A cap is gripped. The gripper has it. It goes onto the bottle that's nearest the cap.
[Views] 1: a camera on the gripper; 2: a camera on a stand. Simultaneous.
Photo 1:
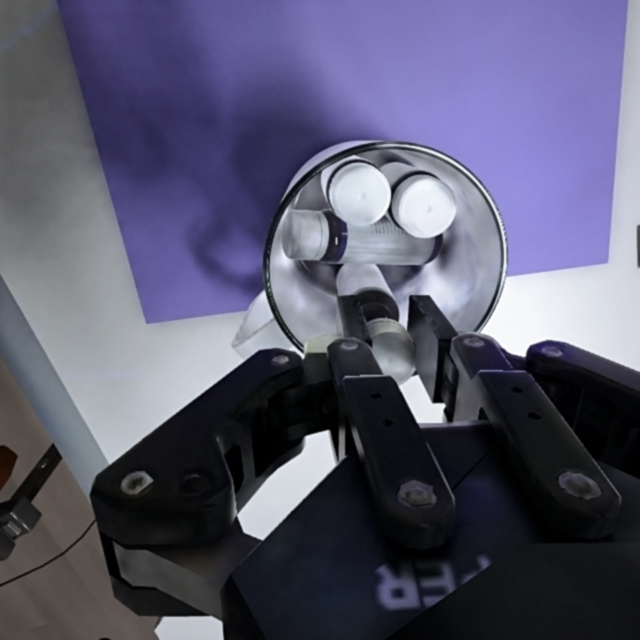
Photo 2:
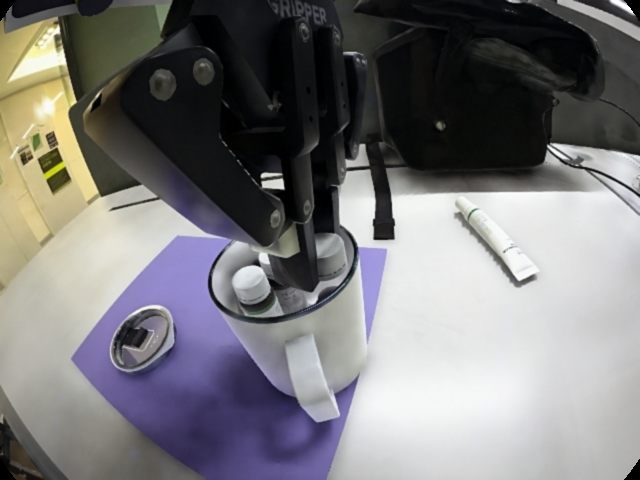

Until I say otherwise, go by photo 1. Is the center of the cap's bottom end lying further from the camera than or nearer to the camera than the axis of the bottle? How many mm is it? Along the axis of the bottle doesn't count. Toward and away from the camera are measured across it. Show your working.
Photo 1: leading end at (381, 346), bottle at (374, 325)
Photo 2: leading end at (325, 266), bottle at (332, 296)
Let g be the gap along the axis, d the offset away from photo 1's camera, and s the offset to the right in photo 1
s ≈ -0.1 mm
In photo 1 it looks 8.0 mm out along the axis: 0.38 g + 0.93 d = 8.0
In photo 2 it looks 14.9 mm out along the axis: 0.67 g - 0.17 d + 0.72 s = 14.9
Solving: g = 22.2 mm, d = -0.5 mm
Final answer: nearer, 0.5 mm

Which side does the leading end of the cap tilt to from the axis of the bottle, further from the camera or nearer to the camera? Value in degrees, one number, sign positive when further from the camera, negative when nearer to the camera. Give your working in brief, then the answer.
Leading end at (381, 346)
10 mm back along its center line: (386, 356)
If it were straight, that would be at (385, 357)
The difference has a component of 0.3 px nearer to the camera
At about 2.64 px/mm, that's 0.3 / 2.64 = 0.1 mm
Its back end leans asin(0.1 / 10) = 1° that way, so its leading end points further from the camera
Final answer: 1
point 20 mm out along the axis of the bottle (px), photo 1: (380, 344)
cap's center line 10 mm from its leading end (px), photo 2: (321, 250)
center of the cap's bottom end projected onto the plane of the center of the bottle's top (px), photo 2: (331, 296)
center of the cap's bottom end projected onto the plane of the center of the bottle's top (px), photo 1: (373, 324)
